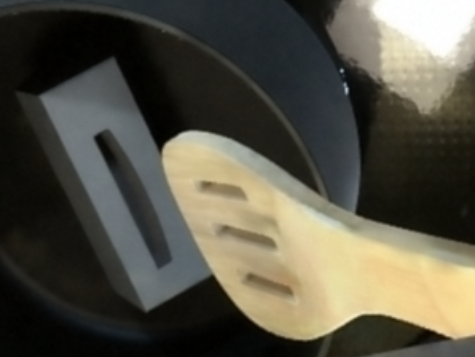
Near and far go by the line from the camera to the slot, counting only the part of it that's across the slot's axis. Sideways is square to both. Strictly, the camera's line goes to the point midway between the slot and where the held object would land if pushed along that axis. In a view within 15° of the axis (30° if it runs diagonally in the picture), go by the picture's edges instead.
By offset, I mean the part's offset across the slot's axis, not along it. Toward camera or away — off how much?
15 mm toward the camera.
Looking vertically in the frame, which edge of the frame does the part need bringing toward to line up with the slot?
The bottom edge
